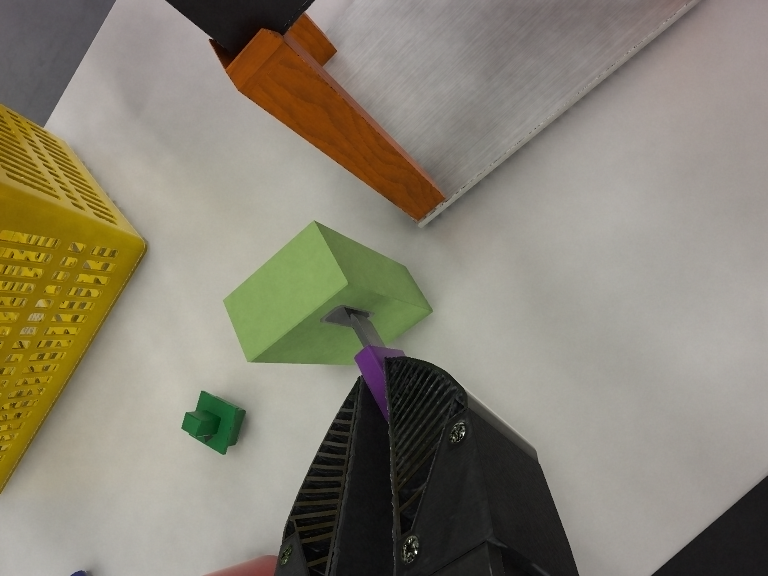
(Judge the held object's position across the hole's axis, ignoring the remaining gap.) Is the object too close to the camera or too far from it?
Too close
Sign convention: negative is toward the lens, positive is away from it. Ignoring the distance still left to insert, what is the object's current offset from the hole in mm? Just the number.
-3.7
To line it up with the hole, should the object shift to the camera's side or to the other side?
the other side
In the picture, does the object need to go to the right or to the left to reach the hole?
It needs to go to the left.
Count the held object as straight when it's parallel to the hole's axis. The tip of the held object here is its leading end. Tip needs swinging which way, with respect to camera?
Toward the camera.
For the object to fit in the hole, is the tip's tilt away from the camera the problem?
Yes
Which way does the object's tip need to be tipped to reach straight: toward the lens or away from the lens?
Toward the lens, by 6°.
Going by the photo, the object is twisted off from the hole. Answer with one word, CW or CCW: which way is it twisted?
CCW
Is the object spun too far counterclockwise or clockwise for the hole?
Counterclockwise
